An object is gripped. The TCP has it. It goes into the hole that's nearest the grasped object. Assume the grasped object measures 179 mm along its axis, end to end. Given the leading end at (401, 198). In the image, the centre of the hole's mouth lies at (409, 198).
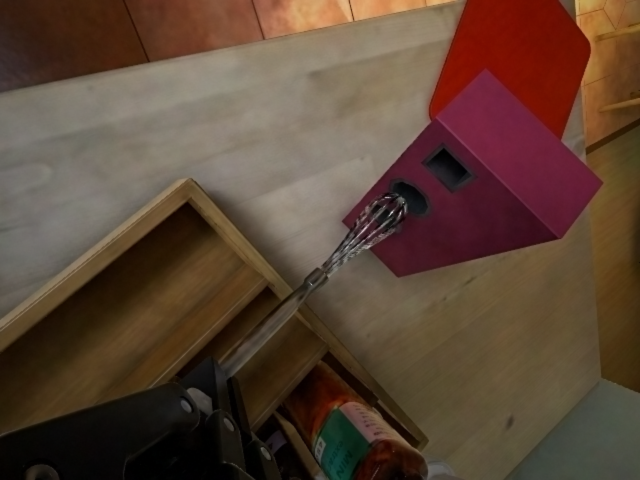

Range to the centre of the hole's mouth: 18.2 cm
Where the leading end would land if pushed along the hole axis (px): (406, 193)
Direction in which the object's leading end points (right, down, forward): [0.71, -0.66, 0.24]
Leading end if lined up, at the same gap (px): (404, 203)

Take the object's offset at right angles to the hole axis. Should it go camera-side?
No.

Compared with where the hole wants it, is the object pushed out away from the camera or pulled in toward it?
Pulled in
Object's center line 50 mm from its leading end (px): (331, 266)
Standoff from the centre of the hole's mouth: 4 mm

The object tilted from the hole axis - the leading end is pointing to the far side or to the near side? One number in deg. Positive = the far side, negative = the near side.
-1
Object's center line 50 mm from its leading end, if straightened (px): (333, 268)
